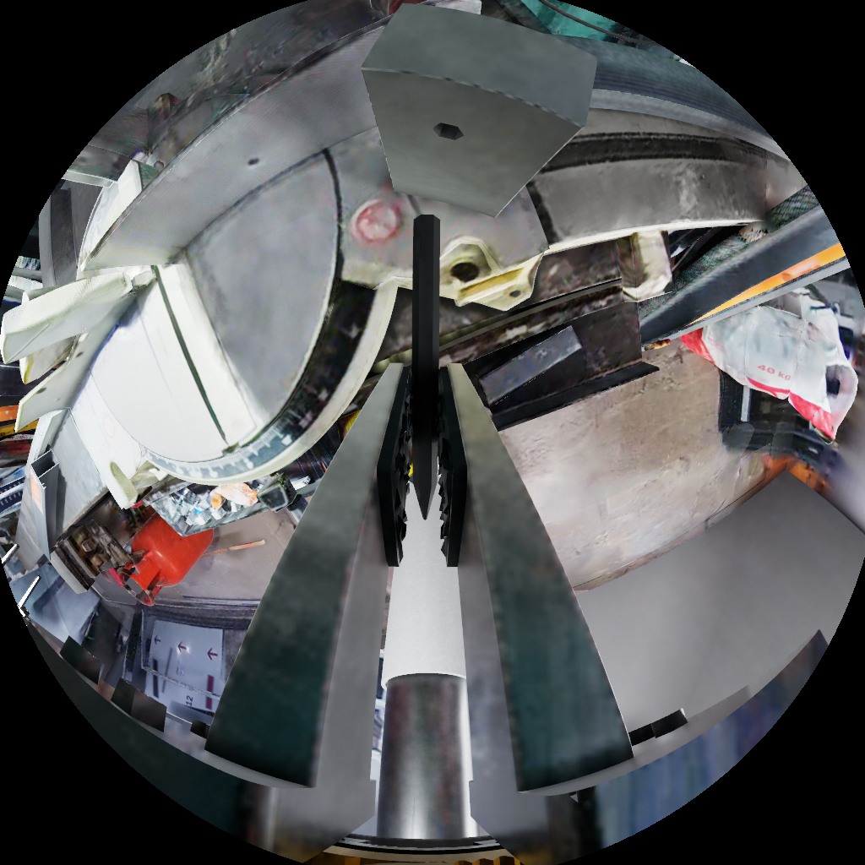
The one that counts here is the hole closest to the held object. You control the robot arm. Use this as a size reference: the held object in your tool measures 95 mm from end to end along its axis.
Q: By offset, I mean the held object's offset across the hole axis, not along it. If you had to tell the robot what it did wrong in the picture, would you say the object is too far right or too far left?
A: I'd say it's too far right.
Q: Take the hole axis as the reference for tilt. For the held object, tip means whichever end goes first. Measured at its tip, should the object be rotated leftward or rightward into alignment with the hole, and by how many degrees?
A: Rightward, 14°
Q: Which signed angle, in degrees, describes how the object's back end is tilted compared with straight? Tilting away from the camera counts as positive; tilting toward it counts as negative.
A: -9°
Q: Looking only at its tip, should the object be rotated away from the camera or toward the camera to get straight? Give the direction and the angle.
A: Toward the camera, 9°
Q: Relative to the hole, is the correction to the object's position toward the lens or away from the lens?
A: Toward the lens
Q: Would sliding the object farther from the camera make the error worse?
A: Yes
